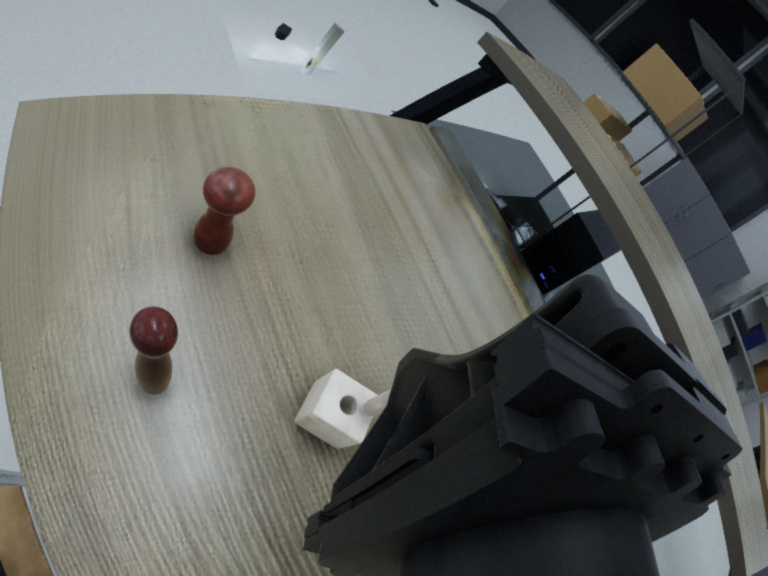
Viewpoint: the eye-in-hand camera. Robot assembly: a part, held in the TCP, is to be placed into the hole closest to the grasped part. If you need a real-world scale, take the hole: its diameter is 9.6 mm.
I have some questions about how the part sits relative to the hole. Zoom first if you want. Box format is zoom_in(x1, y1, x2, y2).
zoom_in(300, 350, 410, 460)
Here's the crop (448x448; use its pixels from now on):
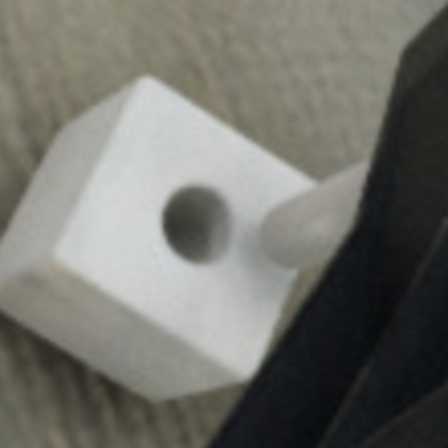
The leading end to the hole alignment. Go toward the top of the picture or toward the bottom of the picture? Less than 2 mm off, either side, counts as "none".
Up
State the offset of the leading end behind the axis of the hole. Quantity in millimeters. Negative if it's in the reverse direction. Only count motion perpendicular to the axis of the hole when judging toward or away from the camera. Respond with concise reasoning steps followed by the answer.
Leading end at (289, 236), hole at (200, 224)
Gap along the axis ≈ 2.9 mm
Pushed straight in, it lands at (278, 241)
Its miss has a component of 64.6 px away from the viewer
Scale that way ≈ 6.81 px/mm
Offset = 64.6 / 6.81 = 9.5 mm
So: 9.5
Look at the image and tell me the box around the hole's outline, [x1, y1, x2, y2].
[163, 184, 237, 264]
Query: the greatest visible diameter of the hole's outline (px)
82 px
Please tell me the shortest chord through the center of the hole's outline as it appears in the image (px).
71 px
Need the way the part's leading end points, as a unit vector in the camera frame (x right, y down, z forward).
[-0.48, 0.45, 0.75]
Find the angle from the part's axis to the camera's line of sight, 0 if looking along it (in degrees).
30°
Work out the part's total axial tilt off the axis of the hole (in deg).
3°
